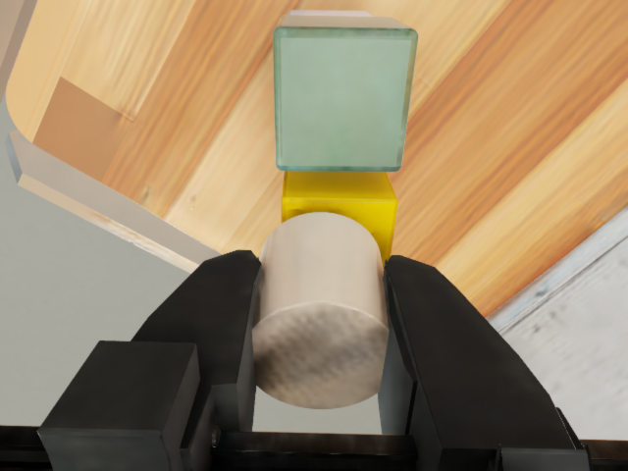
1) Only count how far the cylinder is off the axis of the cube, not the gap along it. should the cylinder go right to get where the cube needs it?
yes
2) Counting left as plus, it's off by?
4 mm
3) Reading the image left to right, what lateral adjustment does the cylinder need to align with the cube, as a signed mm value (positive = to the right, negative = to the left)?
+4 mm
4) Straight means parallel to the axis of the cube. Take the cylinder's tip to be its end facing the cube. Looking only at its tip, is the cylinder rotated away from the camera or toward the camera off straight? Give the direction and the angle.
Toward the camera, 2°
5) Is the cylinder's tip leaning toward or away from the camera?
It's leaning toward the camera.
